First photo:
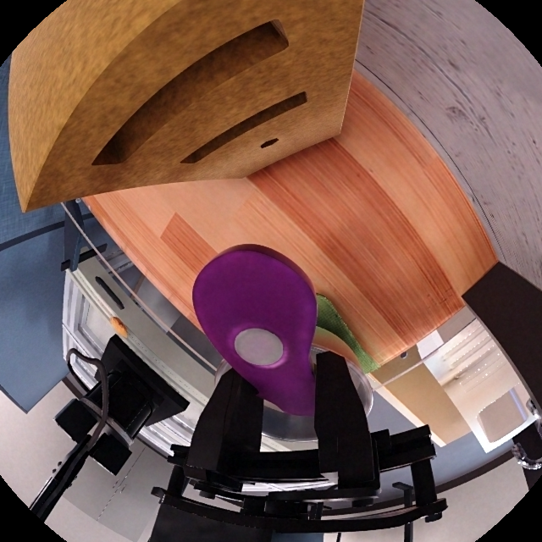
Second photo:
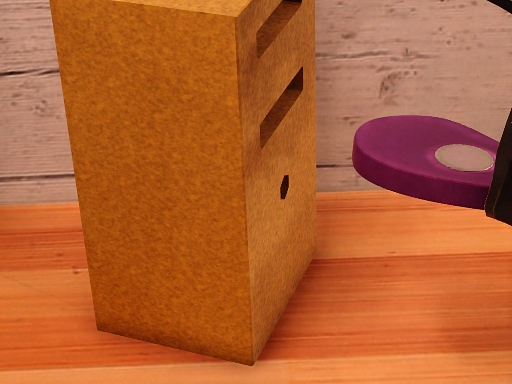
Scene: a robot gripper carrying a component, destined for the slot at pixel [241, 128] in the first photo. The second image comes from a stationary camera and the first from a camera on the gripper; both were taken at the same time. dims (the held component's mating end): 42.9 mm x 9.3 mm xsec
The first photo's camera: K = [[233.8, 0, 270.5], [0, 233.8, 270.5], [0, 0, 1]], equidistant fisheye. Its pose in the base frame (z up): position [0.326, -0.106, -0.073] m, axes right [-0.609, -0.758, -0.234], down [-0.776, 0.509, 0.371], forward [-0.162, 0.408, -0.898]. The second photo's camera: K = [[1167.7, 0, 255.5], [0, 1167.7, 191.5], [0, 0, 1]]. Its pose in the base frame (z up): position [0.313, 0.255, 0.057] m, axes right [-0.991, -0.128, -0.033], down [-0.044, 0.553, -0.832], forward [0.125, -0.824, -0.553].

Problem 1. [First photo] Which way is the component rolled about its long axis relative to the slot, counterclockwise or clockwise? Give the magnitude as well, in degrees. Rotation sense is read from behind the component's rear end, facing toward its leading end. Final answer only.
Clockwise, 6 degrees
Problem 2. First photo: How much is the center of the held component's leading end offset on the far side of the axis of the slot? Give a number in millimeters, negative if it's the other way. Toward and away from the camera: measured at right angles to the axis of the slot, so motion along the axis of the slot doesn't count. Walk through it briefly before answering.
The first photo: leading end at [225, 250], slot at [241, 128]
The second photo: leading end at [355, 140], slot at [282, 106]
Let g be the gap along the axis, d the offset away from the first photo's camera, and s the offset to the right in the first photo
s ≈ -20.8 mm
In the first photo it looks 30.8 mm out along the axis: 0.94 g + 0.34 d + 0.05 s = 30.8
In the second photo it looks 7.0 mm across the axis (down is positive): 0.99 d - 0.16 s = 7.0
Solving: g = 32.5 mm, d = 3.7 mm
Answer: 3.7
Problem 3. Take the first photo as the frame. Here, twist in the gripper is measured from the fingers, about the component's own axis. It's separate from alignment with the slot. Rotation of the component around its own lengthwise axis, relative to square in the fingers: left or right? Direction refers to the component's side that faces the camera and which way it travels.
Right
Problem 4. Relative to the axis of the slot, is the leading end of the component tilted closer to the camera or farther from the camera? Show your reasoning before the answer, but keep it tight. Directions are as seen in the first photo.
If it were straight, the component would be seen about 95° from end-on
It's seen about 98° from end-on
Its rear end leans 98 - 95 = 3° farther from the camera, so its leading end points closer to the camera
Answer: Closer
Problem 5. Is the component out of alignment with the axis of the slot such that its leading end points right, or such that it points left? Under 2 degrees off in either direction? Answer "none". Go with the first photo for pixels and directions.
none
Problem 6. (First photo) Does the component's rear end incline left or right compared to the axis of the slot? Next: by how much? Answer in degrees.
Left, 1 degree
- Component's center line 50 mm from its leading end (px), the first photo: [284, 363]
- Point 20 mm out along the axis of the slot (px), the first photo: [268, 185]
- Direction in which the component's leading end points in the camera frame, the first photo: [-0.40, -0.87, -0.30]
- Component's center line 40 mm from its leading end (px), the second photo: [477, 166]
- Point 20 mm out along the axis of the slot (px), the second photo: [337, 115]
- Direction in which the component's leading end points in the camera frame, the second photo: [-0.92, -0.22, 0.32]
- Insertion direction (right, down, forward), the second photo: [-0.93, -0.17, 0.31]
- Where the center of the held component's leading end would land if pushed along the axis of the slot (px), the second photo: [261, 124]
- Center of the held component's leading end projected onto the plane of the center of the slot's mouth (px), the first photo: [182, 160]
